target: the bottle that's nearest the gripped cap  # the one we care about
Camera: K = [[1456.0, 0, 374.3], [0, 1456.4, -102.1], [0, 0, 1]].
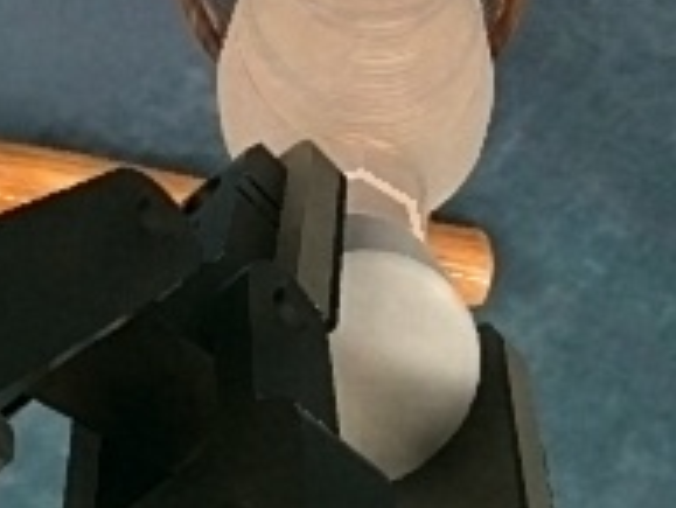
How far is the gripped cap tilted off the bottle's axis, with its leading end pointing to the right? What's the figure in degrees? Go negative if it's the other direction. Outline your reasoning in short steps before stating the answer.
Leading end at (340,326)
10 mm back along its center line: (354,360)
If it were straight, that would be at (338,370)
The difference has a component of 15.4 px to the right
At about 8.13 px/mm, that's 15.4 / 8.13 = 1.9 mm
Its rear end leans asin(1.9 / 10) = 11° that way, so its leading end points to the left
Answer: -11

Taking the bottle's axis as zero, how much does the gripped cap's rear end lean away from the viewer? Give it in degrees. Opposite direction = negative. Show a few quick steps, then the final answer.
Leading end at (340,326)
10 mm back along its center line: (354,360)
If it were straight, that would be at (338,370)
The difference has a component of 10.0 px toward the viewer
At about 7.17 px/mm, that's 10.0 / 7.17 = 1.4 mm
Its rear end leans asin(1.4 / 10) = 8° that way, so its leading end points away from the viewer
Answer: -8

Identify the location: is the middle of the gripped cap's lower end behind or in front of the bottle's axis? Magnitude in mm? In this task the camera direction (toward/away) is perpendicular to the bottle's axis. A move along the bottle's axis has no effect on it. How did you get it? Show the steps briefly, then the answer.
Leading end at (340,326), bottle at (347,242)
Gap along the axis ≈ 34.5 mm
Pushed straight on, it lands at (348,203)
Its miss has a component of 39.1 px toward the viewer
Scale that way ≈ 5.93 px/mm
Offset = 39.1 / 5.93 = 6.6 mm
Answer: In front, 6.6 mm
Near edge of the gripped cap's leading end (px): (344,213)
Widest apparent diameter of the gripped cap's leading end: 237 px
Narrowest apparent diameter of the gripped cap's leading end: 217 px
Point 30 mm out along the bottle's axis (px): (341,351)
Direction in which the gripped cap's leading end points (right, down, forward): [-0.19, -0.13, 0.97]
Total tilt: 14 degrees
